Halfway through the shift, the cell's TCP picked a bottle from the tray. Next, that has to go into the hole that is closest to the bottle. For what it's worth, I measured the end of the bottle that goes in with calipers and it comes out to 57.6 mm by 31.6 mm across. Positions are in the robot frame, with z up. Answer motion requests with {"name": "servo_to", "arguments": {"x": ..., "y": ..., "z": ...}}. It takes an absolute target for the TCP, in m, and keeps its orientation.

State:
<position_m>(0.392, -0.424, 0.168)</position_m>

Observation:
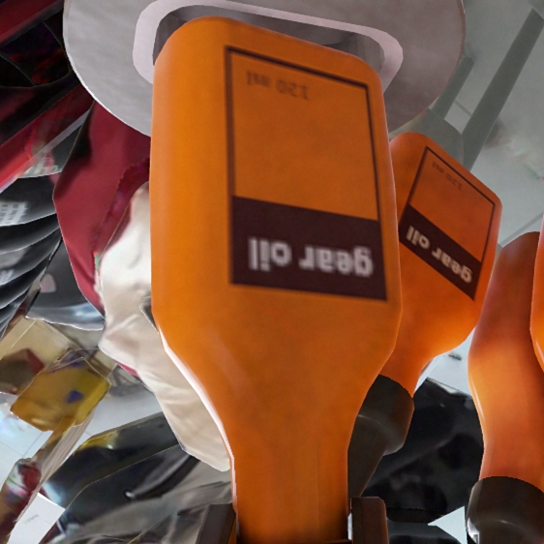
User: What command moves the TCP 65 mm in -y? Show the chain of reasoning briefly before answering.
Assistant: Now at (0.392, -0.424, 0.168)
Move by (0.000, -0.065, 0.000)
x: 0.392 + 0.000 = 0.392
y: -0.424 - 0.065 = -0.489
z: 0.168 + 0.000 = 0.168
Final answer: {"name": "servo_to", "arguments": {"x": 0.392, "y": -0.489, "z": 0.168}}
